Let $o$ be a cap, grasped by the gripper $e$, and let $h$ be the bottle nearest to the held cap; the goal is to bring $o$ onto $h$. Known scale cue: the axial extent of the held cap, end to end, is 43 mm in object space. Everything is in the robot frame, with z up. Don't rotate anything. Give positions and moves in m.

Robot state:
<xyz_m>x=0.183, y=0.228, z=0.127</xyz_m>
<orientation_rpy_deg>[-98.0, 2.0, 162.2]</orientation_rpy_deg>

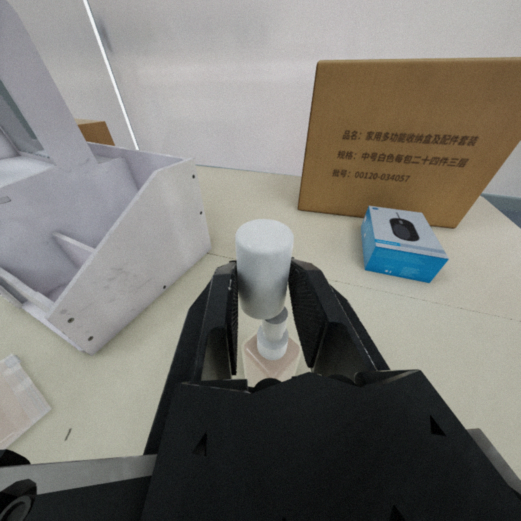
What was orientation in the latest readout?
[-98.0, 2.0, 162.2]
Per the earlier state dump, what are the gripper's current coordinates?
x=0.183, y=0.228, z=0.127
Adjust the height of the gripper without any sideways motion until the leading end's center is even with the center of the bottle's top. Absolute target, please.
x=0.183, y=0.228, z=0.120
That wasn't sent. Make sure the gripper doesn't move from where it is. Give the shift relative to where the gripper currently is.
x=0.000, y=0.000, z=0.000
